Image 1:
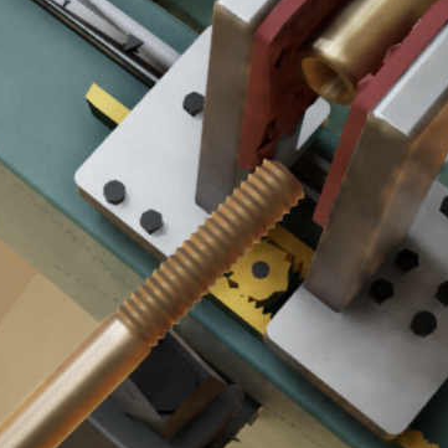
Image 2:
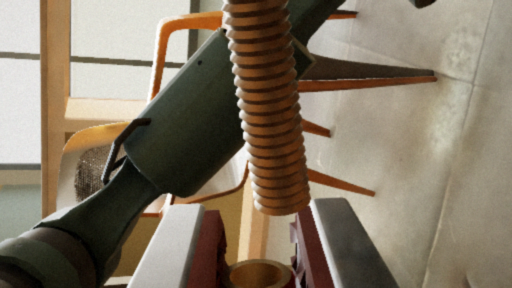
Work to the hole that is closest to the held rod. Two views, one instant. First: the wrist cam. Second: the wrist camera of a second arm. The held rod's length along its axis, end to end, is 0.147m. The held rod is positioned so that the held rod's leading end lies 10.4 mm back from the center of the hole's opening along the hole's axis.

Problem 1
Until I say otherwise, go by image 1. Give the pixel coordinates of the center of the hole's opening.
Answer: [325, 78]

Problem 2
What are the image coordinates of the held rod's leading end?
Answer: [289, 173]

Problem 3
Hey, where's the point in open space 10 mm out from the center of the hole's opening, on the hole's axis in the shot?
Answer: [269, 141]

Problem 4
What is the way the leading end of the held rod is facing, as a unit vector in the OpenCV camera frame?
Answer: [0.70, -0.71, -0.08]

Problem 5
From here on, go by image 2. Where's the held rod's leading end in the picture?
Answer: [283, 205]

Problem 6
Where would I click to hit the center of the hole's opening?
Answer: [256, 275]

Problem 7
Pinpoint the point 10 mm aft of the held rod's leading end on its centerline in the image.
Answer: [271, 124]

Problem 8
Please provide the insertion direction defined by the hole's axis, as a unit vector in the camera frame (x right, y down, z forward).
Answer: [0.04, 0.97, 0.24]

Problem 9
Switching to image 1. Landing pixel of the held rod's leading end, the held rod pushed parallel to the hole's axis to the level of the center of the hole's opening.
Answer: [345, 109]

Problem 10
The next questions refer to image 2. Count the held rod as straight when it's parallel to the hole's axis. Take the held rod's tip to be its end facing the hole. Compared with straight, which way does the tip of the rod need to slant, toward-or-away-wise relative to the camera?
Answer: Toward the camera

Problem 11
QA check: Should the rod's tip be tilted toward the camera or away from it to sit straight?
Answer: The tip should be tilted 12.1° toward the camera.

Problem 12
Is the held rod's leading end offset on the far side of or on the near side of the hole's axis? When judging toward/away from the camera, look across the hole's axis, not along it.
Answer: near side

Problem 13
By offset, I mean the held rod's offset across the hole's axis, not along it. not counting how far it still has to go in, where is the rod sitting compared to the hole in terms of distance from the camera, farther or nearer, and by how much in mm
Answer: nearer, 3.6 mm
